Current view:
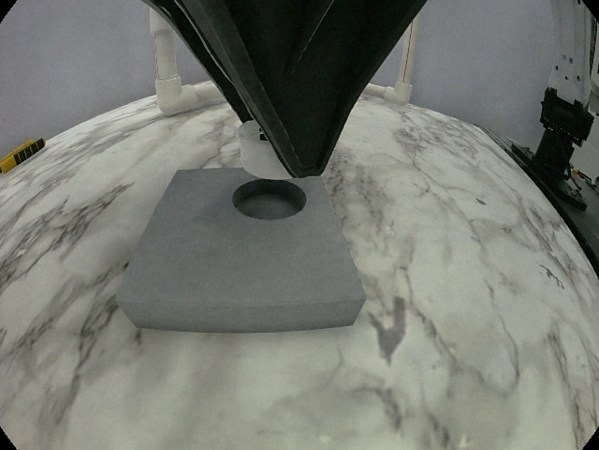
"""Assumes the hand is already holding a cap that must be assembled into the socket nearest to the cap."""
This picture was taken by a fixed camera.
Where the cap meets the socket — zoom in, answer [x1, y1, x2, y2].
[210, 100, 390, 280]
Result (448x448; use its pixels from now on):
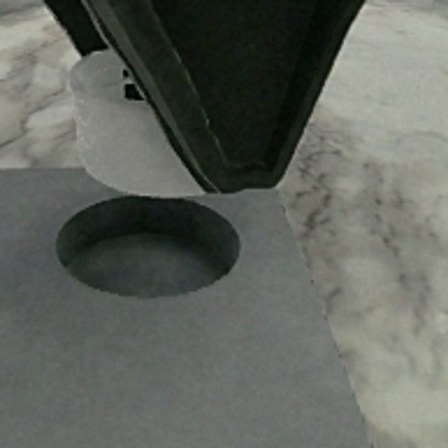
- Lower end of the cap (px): [172, 153]
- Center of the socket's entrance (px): [148, 239]
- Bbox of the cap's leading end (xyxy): [81, 115, 264, 201]
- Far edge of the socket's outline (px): [150, 194]
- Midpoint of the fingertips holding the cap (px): [130, 127]
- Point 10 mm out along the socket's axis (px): [148, 188]
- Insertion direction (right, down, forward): [-0.08, 0.77, 0.63]
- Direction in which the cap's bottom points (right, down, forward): [-0.03, 0.74, 0.67]
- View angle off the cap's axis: 62.7°
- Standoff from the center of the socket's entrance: 15.5 mm
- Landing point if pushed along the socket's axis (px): [169, 233]
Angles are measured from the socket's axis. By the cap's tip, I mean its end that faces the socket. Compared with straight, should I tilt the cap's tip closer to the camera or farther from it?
Closer to the camera.
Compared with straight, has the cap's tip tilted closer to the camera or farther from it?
Farther from the camera.
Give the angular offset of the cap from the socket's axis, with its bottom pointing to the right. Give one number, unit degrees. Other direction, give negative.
3.2
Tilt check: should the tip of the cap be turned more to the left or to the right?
left
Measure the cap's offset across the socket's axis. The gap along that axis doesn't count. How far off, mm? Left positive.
-3.7 mm
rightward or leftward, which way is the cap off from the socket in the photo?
rightward
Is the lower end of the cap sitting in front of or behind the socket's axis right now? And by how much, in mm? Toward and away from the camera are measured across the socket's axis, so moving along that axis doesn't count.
Behind, 2.1 mm
